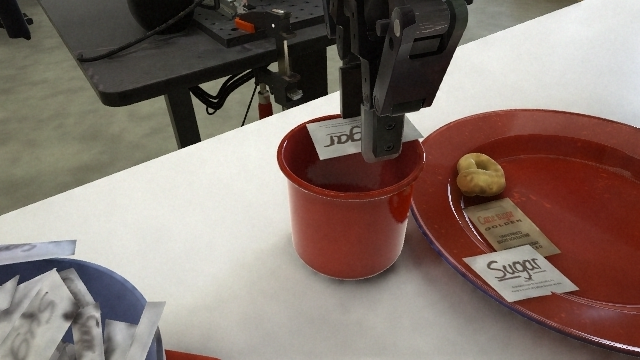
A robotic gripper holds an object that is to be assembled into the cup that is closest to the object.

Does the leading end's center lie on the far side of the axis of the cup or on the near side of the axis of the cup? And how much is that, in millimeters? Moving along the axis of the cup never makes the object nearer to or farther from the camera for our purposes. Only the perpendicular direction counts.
1.8 mm to the near side
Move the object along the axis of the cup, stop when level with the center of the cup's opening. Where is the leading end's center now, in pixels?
(357, 150)
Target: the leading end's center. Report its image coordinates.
(358, 133)
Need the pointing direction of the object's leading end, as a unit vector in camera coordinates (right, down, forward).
[0.09, 0.78, 0.62]
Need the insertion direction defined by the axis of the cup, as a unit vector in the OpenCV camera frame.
[0.02, 0.79, 0.61]
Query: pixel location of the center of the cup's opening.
(350, 149)
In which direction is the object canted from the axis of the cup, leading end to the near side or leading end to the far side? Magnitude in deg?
1° to the far side
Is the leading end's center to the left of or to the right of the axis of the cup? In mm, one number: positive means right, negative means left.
+4.5
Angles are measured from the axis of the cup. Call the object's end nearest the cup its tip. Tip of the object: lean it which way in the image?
Left
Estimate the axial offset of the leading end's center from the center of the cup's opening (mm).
12.6
